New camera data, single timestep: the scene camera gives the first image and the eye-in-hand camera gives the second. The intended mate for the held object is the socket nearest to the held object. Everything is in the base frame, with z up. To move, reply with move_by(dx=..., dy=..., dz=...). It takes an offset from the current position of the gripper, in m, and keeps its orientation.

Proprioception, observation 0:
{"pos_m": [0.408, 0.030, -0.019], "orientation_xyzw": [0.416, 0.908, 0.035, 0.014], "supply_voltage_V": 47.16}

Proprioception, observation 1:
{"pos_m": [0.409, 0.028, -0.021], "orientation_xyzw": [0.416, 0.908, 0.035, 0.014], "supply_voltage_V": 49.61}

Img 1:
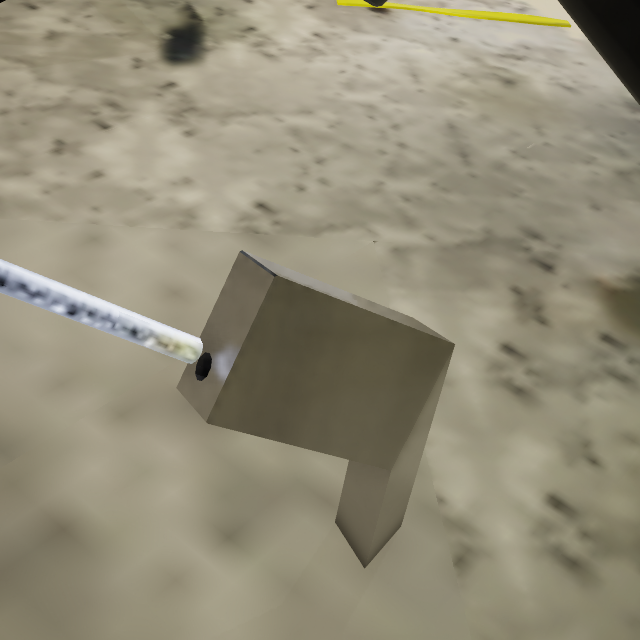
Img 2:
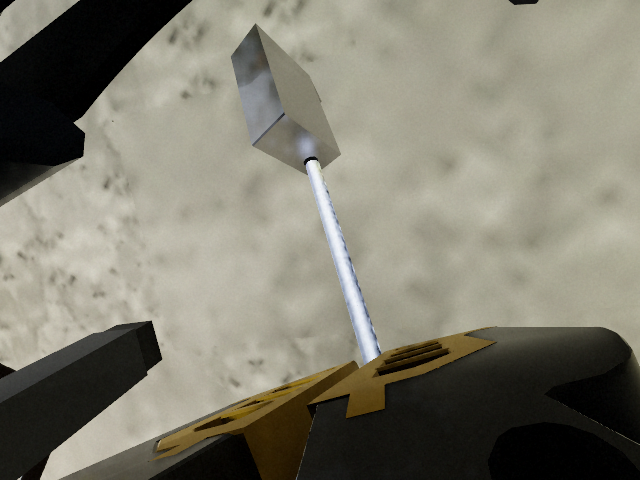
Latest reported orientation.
[0.416, 0.908, 0.035, 0.014]
